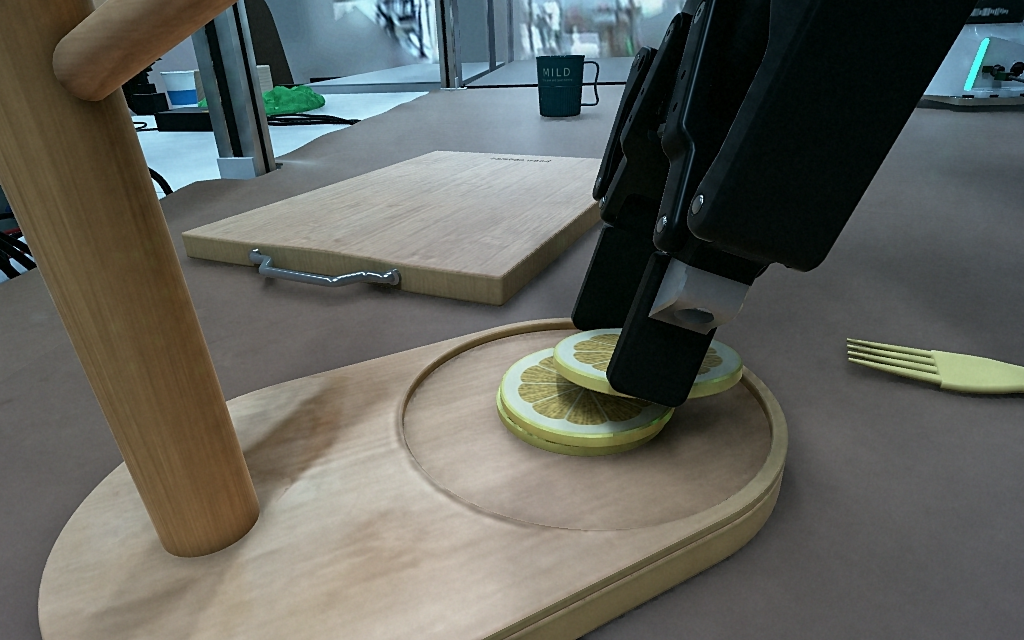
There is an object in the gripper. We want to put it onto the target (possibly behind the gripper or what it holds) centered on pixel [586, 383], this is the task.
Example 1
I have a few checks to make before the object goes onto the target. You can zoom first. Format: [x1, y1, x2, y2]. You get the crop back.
[260, 40, 850, 630]
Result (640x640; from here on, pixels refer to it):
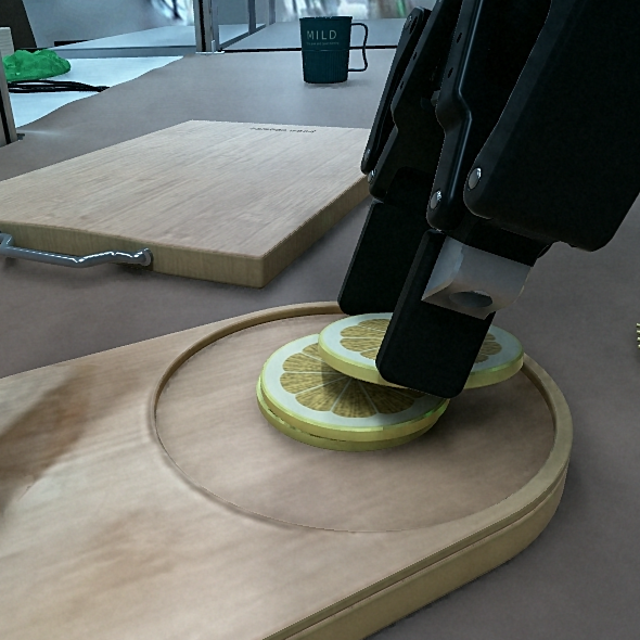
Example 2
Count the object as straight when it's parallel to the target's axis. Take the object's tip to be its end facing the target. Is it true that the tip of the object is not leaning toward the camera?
No
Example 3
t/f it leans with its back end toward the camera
false
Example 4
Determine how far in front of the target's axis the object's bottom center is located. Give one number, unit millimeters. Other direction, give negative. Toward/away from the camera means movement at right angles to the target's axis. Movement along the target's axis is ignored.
+2.6
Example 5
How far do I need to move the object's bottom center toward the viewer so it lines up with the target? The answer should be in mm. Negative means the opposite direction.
-2.6
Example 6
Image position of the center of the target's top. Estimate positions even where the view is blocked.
(354, 373)
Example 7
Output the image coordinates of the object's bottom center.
(417, 352)
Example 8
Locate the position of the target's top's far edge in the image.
(359, 329)
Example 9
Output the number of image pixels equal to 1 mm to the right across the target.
3.3
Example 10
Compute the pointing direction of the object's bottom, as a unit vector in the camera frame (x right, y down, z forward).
[0.01, 0.97, 0.26]
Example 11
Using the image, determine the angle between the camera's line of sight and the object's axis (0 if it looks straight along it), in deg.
71°
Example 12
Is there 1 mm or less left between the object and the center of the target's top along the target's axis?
No
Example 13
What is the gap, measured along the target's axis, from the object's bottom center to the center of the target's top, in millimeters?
10.0 mm
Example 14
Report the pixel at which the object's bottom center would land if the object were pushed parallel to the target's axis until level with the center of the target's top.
(415, 381)
